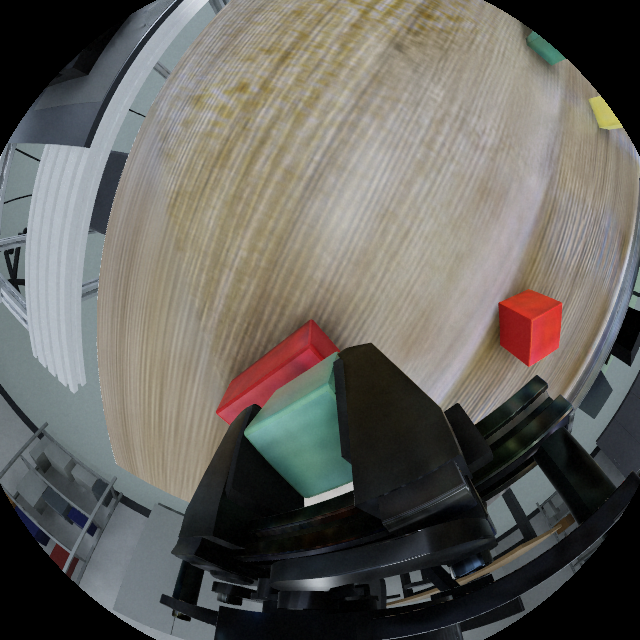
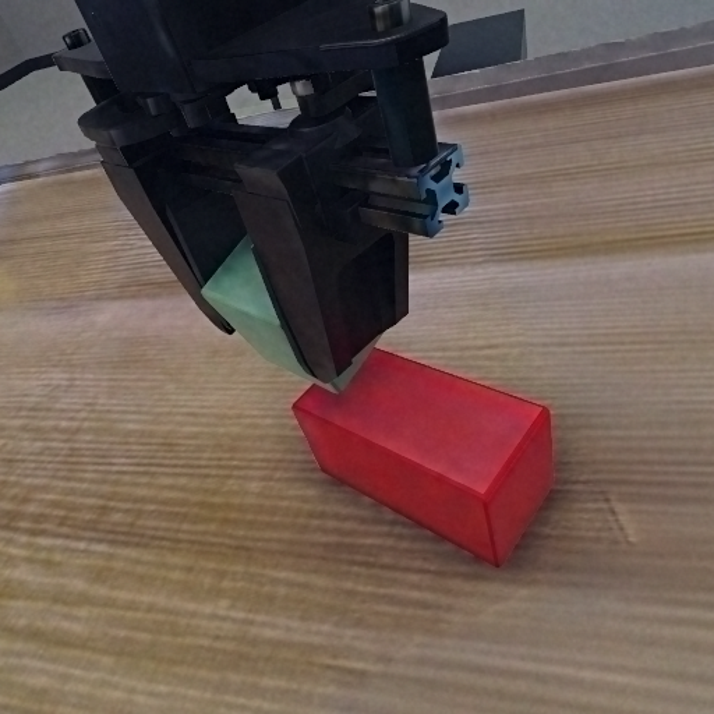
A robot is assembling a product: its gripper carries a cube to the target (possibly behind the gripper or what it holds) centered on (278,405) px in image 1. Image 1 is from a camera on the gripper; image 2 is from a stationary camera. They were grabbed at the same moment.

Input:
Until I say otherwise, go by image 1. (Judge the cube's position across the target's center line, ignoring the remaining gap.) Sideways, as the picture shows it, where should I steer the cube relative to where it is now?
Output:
Further left

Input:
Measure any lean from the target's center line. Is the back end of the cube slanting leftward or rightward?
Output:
It slants leftward.

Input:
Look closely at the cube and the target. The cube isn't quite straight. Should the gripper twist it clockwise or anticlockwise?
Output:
anticlockwise

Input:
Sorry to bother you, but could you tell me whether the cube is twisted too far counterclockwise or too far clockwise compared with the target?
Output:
Clockwise

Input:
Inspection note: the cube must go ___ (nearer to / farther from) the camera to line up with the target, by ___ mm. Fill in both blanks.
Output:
Farther from, 14.7 mm

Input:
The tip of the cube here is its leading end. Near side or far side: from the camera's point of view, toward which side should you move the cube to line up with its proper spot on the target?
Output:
Far side

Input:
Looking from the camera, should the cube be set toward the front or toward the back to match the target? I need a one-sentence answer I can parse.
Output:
It should be set toward the back.

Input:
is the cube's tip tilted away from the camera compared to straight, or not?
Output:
yes
